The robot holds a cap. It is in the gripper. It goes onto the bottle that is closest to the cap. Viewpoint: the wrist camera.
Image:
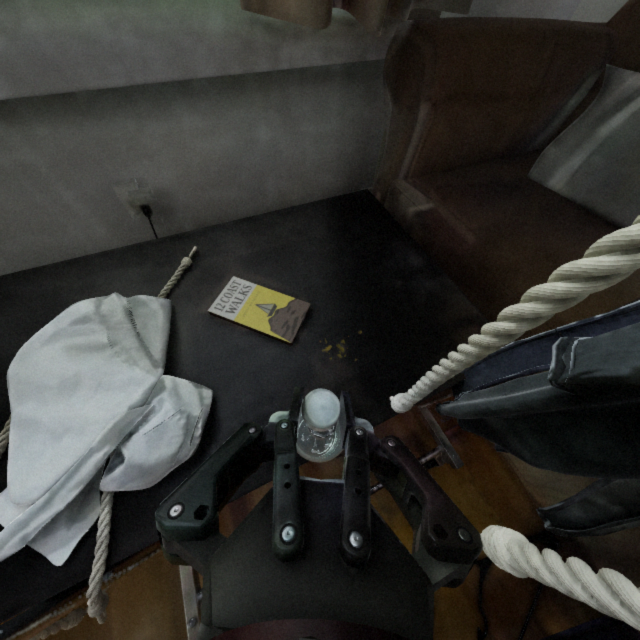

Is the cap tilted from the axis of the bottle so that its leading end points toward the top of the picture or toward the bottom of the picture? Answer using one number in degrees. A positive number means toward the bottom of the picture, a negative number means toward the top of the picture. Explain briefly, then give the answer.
Leading end at (320, 411)
10 mm back along its center line: (321, 407)
If it were straight, that would be at (321, 409)
The difference has a component of 1.5 px toward the top of the picture
At about 1.41 px/mm, that's 1.5 / 1.41 = 1.1 mm
Its upper end leans asin(1.1 / 10) = 6° that way, so its leading end points toward the bottom of the picture
So: 6
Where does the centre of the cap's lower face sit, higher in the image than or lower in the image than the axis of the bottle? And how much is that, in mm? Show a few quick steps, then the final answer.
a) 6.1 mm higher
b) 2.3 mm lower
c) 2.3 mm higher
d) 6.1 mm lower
Leading end at (320, 411), bottle at (322, 420)
Gap along the axis ≈ 2.9 mm
Pushed straight on, it lands at (320, 411)
Its miss has a component of 8.3 px toward the top of the picture
Scale that way ≈ 1.35 px/mm
Offset = 8.3 / 1.35 = 6.1 mm
So: a
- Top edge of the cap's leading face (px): (320, 392)
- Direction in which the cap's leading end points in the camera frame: [-0.06, 0.58, 0.81]
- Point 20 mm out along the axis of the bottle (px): (324, 416)
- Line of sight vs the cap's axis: 14°
